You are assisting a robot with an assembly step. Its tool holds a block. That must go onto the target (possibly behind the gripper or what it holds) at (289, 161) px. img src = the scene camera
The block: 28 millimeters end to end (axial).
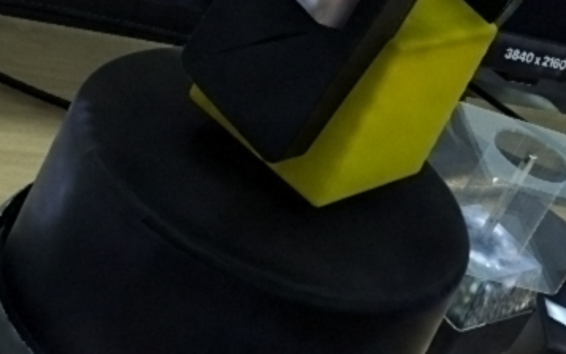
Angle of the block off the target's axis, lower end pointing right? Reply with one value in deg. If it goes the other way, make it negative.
-0.9

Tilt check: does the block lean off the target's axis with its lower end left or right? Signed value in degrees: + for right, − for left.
-0.9

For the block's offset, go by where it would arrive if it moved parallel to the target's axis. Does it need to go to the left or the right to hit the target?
left

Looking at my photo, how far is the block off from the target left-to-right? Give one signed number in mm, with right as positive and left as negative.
+0.7 mm

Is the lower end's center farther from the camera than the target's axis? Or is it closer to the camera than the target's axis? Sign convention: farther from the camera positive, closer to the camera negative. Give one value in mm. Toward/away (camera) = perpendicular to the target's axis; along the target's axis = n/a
+0.1

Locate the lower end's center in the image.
(306, 137)

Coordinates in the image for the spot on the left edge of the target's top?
(98, 67)

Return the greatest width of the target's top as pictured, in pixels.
416

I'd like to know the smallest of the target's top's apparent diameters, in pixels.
204

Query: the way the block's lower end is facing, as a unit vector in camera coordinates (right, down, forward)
[-0.48, 0.75, 0.45]

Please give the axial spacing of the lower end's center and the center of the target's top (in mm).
4.9

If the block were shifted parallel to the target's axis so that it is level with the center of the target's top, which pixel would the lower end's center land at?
(293, 162)

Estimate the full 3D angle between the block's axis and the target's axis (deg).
1.4
